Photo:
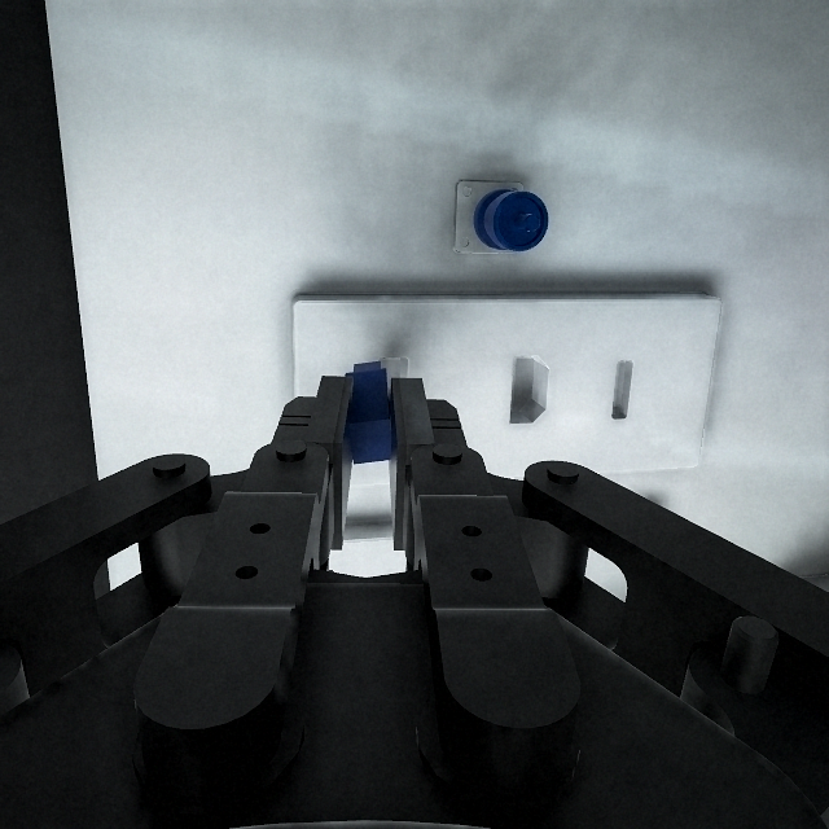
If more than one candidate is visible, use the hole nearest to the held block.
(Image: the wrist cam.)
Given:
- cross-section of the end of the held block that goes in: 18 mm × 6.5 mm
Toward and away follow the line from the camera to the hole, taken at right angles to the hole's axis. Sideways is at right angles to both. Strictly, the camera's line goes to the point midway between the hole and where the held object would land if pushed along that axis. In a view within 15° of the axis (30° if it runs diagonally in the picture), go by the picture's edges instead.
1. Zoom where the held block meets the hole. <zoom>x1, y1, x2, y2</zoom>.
<zoom>280, 320, 430, 470</zoom>
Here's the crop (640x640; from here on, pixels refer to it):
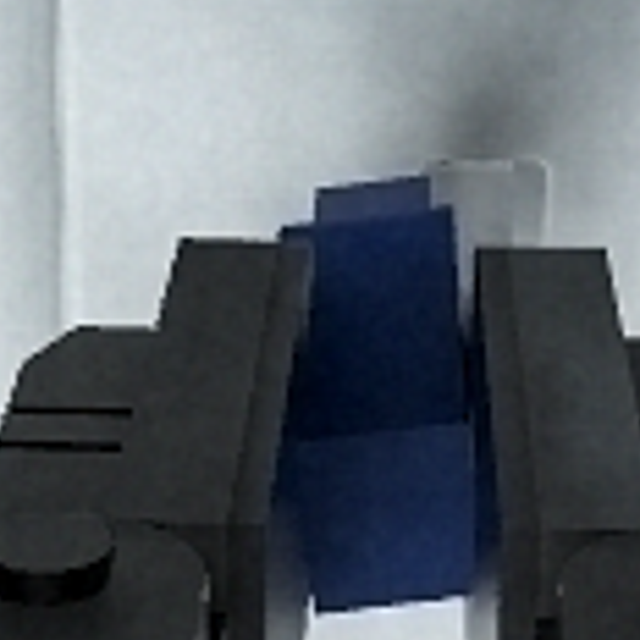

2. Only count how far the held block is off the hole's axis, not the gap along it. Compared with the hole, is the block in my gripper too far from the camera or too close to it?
It's too close to the camera.

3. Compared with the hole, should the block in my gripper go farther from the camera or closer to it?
It should go farther from the camera.

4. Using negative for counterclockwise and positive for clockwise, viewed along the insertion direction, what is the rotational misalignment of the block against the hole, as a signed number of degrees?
-9°

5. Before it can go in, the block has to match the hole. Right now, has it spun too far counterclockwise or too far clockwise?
counterclockwise

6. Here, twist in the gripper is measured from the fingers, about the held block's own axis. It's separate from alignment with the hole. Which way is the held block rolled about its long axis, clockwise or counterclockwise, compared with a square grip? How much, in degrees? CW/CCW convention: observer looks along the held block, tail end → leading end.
counterclockwise, 9 degrees

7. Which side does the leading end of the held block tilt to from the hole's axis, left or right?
right

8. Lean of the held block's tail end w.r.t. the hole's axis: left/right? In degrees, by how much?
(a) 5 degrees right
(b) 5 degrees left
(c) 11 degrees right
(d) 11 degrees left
d
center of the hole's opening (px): (481, 320)
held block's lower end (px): (394, 329)
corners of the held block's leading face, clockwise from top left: (315, 188), (430, 174), (470, 464), (360, 478)
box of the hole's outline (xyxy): [418, 160, 546, 475]
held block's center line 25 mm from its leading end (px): (389, 511)
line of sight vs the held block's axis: 21 degrees
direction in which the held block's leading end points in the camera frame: [-0.04, -0.39, 0.92]
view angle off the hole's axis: 18 degrees
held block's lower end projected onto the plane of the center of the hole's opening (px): (373, 290)
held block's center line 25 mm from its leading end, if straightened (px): (467, 463)
